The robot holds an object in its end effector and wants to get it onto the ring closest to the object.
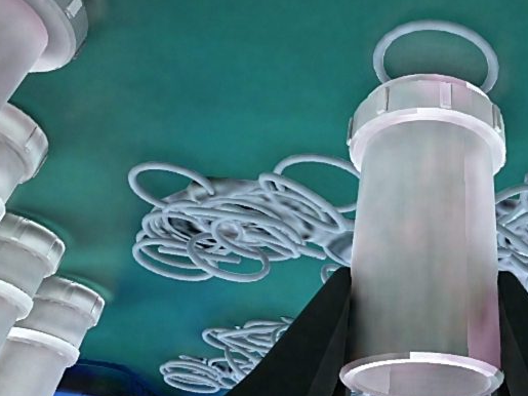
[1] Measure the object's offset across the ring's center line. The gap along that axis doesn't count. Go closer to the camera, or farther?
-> Closer.
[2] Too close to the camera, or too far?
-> Too far.
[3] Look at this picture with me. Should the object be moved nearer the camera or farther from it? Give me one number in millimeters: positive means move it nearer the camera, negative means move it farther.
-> +10.3 mm
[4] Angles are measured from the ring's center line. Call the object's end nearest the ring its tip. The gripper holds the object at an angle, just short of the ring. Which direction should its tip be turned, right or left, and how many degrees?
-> Right, 4.8 degrees
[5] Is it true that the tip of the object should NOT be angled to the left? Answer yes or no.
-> yes
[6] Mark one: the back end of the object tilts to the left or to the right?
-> right
